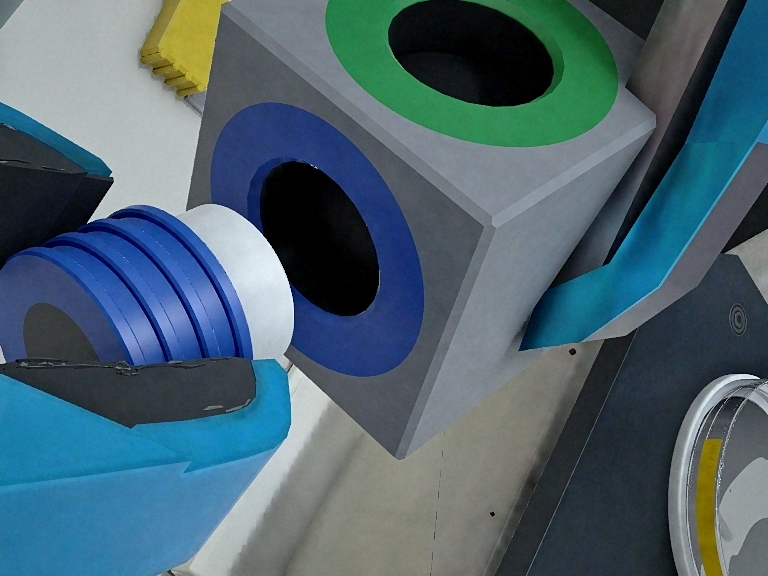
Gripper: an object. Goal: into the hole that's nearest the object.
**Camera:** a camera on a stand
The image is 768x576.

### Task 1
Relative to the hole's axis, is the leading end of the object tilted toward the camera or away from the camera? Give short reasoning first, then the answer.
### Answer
If it were straight, the object would be seen about 58° from end-on
It's seen about 56° from end-on
Its back end leans 58 - 56 = 2° toward the camera, so its leading end points away from the camera
=> away

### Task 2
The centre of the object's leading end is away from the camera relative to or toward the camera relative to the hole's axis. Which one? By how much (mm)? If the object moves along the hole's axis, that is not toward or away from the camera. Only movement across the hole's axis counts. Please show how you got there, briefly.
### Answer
Leading end at [237, 283], hole at [311, 243]
Gap along the axis ≈ 19.0 mm
Pushed straight in, it lands at [309, 241]
Its miss has a component of 0.6 px away from the camera
Scale that way ≈ 3.01 px/mm
Offset = 0.6 / 3.01 = 0.2 mm
=> 0.2 mm away

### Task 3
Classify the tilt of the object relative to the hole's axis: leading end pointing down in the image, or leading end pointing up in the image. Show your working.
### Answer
Leading end at [237, 283]
30 mm back along its center line: [108, 347]
If it were straight, that would be at [110, 356]
The difference has a component of 9.1 px up in the image
At about 5.79 px/mm, that's 9.1 / 5.79 = 1.6 mm
Its back end leans asin(1.6 / 30) = 3° that way, so its leading end points down in the image
=> down
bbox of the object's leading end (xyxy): [181, 202, 297, 362]
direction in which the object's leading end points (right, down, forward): [0.68, -0.37, 0.63]
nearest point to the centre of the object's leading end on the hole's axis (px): [239, 285]
